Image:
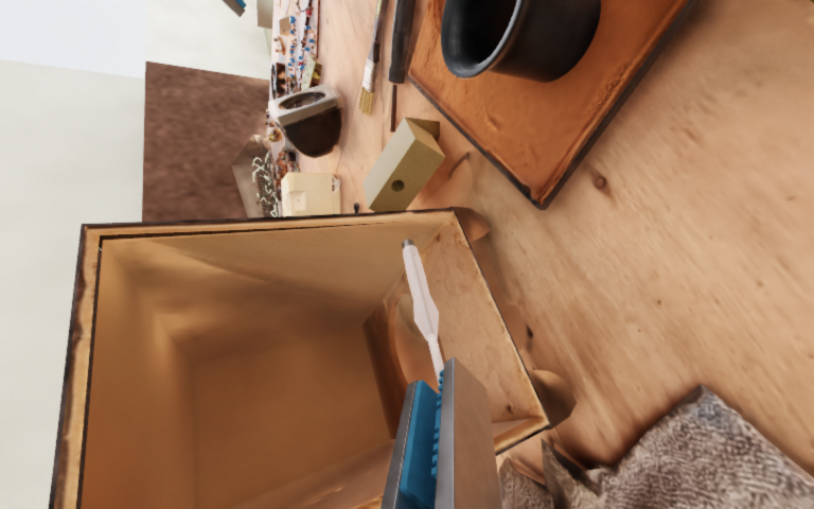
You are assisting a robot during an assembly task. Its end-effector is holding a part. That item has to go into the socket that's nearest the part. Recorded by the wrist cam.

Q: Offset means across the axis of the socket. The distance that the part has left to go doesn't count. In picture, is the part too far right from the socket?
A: No
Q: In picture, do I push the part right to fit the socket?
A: Yes
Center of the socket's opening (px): (397, 185)
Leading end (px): (408, 243)
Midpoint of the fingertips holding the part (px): (446, 388)
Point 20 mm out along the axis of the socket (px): (402, 198)
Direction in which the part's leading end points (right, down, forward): [-0.16, -0.65, 0.74]
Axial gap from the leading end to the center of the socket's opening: 74.0 mm
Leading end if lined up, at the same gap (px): (416, 241)
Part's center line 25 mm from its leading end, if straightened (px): (415, 269)
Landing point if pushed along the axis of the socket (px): (391, 187)
